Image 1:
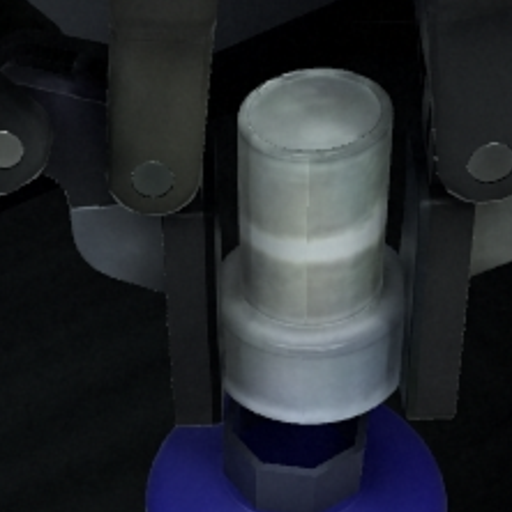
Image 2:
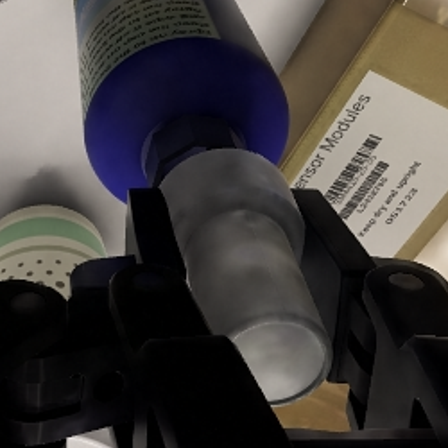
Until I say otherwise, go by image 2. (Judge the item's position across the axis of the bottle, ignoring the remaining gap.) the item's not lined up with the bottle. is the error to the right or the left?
to the right

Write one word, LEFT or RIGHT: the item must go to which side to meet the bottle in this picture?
LEFT

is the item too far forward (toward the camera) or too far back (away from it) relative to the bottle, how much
too far forward, 2.0 mm

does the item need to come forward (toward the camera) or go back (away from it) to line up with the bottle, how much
back, 2.0 mm

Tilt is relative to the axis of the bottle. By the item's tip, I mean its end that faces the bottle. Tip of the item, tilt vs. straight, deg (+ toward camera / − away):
-4.3°

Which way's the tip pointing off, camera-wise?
Away from the camera.
